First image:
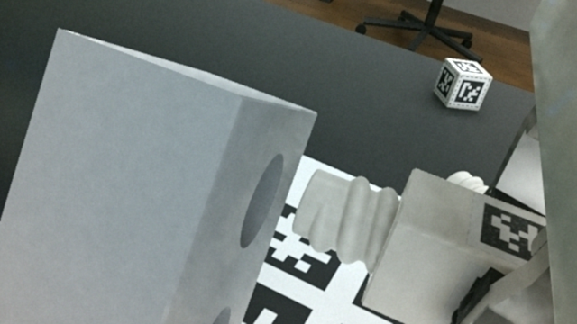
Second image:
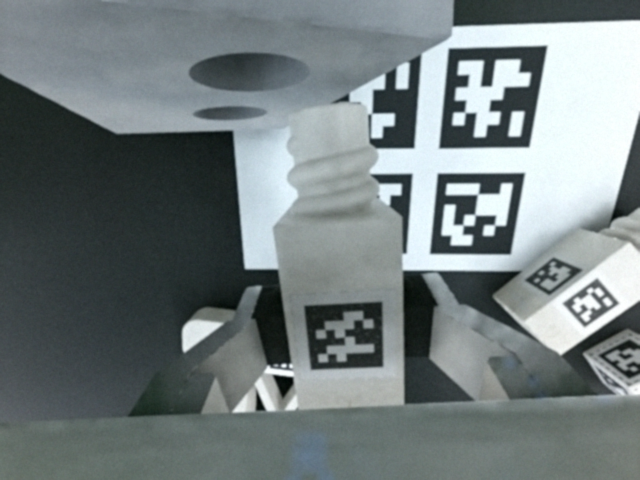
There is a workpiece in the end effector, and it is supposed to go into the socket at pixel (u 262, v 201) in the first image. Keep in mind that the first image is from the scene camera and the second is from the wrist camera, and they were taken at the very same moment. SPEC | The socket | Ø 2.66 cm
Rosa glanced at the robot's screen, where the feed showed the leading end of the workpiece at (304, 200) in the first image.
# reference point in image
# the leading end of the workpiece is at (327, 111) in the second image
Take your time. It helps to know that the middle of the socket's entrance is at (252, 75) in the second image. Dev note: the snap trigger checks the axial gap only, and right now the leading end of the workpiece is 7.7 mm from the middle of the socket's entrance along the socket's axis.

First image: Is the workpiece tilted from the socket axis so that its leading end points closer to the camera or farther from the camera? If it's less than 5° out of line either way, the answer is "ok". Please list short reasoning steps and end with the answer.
If it were straight, the workpiece would be seen about 82° from end-on
It's seen about 83° from end-on
Its back end leans 83 - 82 = 1° farther from the camera, so its leading end points closer to the camera
Answer: ok
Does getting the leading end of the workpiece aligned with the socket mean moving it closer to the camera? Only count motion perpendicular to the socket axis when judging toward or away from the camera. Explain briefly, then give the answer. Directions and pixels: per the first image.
The first image: leading end at (304, 200), socket at (262, 201)
The second image: leading end at (327, 111), socket at (252, 75)
Let g be the gap along the axis, d the offset away from the first image's camera, and s the offset downward in the first image
s ≈ -4.5 mm
In the first image it looks 11.1 mm out along the axis: 0.98 g + 0.21 d = 11.1
In the second image it looks 17.7 mm across the axis (right is positive): 0.92 d - 0.39 s = 17.7
Solving: g = 7.6 mm, d = 17.3 mm
Answer: Yes
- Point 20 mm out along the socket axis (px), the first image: (334, 230)
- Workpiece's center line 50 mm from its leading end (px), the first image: (473, 269)
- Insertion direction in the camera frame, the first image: [-0.91, -0.35, 0.19]
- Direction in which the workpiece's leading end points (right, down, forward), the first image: [-0.91, -0.36, 0.17]
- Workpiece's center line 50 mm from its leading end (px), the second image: (341, 289)
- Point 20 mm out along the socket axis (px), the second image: (263, 166)
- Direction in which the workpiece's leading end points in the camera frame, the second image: [-0.09, -0.96, -0.27]
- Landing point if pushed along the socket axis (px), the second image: (325, 77)
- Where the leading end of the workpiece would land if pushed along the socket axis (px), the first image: (280, 190)
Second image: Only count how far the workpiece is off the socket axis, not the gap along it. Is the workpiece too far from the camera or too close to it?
Too far from the camera, by 4.7 mm.
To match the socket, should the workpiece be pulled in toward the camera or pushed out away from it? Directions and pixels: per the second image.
Pulled in
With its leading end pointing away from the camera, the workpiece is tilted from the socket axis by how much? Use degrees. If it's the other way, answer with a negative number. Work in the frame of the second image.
-1
